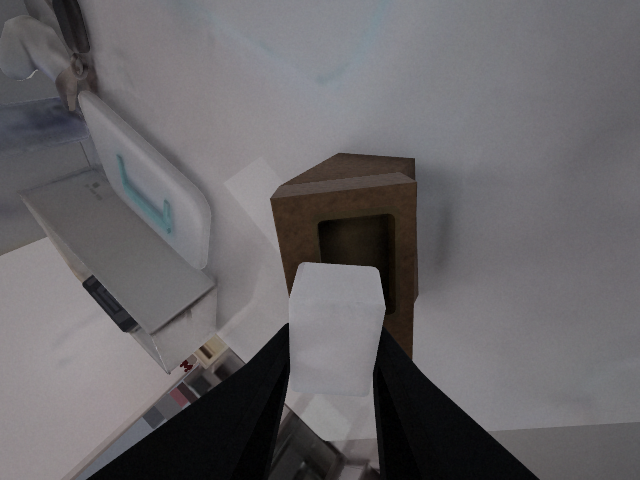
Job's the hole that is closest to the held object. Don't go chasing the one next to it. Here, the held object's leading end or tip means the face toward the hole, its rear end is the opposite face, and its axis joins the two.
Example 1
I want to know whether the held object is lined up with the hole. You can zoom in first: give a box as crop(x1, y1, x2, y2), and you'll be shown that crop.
crop(170, 130, 440, 400)
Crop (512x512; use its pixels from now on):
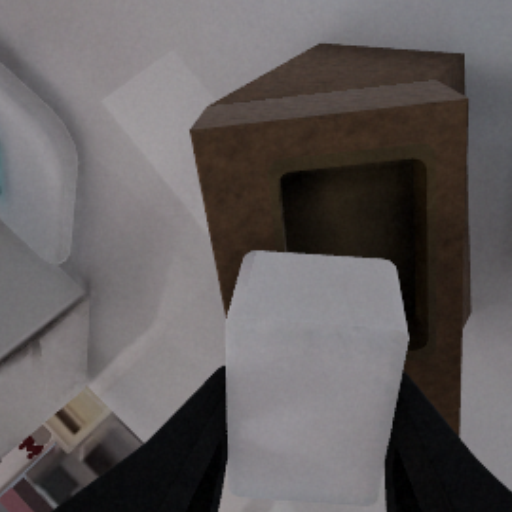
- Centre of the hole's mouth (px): [355, 270]
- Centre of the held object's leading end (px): [310, 344]
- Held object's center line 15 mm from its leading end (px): [308, 396]
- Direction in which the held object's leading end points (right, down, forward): [0.09, -0.49, 0.87]
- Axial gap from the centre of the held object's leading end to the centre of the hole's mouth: 14.3 mm
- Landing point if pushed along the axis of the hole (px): [308, 310]
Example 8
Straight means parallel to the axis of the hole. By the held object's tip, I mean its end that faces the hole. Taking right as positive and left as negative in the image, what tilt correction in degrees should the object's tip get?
-6°
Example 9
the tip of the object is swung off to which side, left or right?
right
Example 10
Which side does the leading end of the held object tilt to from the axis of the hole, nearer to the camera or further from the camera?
Nearer
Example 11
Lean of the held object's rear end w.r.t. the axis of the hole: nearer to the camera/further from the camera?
Further
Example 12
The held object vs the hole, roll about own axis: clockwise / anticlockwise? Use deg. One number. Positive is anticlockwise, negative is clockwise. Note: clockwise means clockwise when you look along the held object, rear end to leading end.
-8
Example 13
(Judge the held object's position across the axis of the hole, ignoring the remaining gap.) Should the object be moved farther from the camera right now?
No
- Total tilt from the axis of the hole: 8 deg
